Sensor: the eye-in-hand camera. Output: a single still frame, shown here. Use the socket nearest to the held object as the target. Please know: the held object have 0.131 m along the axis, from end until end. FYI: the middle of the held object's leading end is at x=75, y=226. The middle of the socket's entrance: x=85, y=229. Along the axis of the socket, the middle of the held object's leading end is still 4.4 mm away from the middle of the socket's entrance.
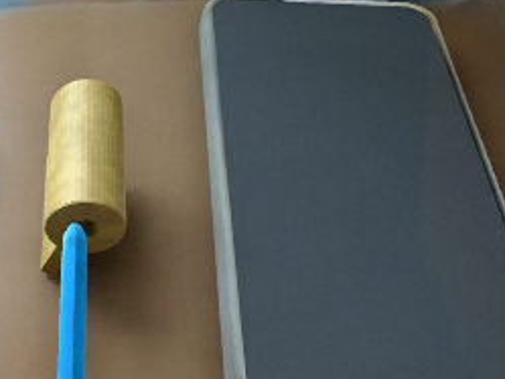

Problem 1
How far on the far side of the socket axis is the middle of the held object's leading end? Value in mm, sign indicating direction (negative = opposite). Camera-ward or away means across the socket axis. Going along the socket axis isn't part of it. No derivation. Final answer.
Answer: -6.4

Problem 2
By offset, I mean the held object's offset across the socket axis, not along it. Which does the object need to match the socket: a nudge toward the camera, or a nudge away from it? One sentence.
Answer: It needs a nudge away from the camera.
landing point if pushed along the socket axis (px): x=75, y=212

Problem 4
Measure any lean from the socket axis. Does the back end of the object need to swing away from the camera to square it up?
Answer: No

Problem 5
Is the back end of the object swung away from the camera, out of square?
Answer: Yes
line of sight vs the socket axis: 51°
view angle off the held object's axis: 54°
